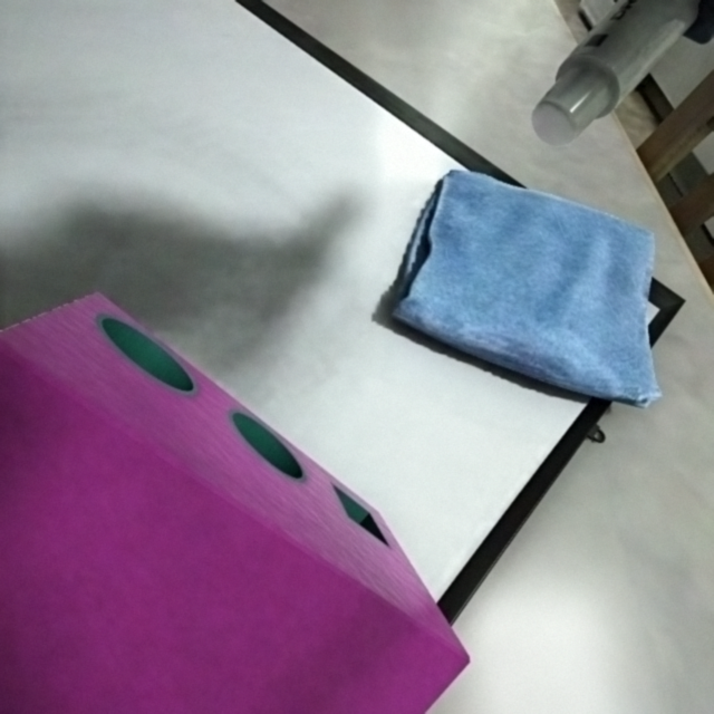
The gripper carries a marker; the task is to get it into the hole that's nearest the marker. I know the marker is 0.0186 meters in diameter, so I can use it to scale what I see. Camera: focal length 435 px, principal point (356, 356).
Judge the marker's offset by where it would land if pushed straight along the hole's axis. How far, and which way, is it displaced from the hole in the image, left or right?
3 mm left
